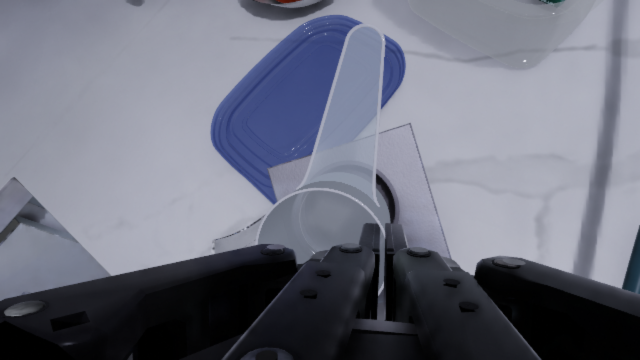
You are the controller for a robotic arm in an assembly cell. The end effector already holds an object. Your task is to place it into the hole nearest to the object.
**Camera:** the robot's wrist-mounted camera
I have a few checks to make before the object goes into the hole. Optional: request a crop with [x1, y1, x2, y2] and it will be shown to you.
[230, 120, 430, 320]
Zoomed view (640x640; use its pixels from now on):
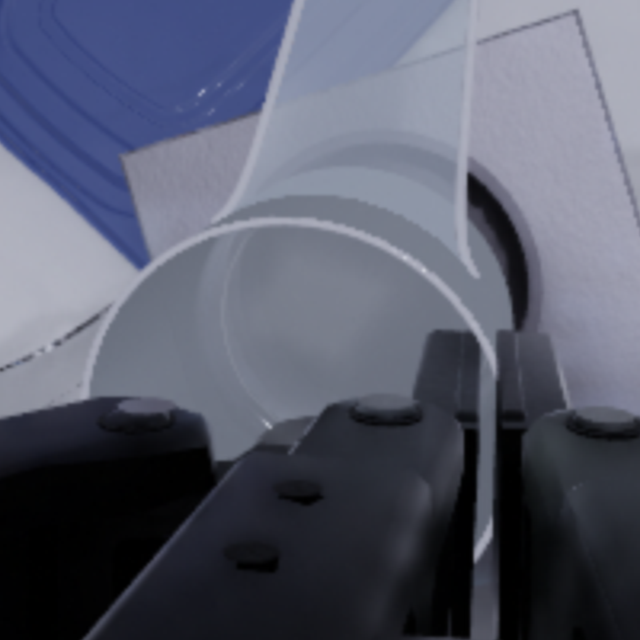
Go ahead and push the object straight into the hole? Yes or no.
No. Tilt the object's rear end 6° up in the image, pivoting on its leading end. Shift the object 1.1 mm right and 1.6 mm up in the image. Then slide it straight in.
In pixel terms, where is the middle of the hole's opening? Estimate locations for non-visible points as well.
[380, 288]
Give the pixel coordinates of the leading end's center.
[353, 320]
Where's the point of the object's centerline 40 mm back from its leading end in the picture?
[302, 412]
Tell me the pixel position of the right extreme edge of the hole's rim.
[529, 292]
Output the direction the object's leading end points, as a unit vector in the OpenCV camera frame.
[0.19, -0.16, 0.97]
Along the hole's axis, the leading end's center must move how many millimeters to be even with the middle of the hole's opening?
Can't tell exactly from nearly end-on: about 18 to 40 mm. A side view would help.
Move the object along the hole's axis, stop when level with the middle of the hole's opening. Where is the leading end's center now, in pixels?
[373, 298]
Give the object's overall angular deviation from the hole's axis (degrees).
6°
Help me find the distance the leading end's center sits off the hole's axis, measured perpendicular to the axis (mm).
2.0 mm
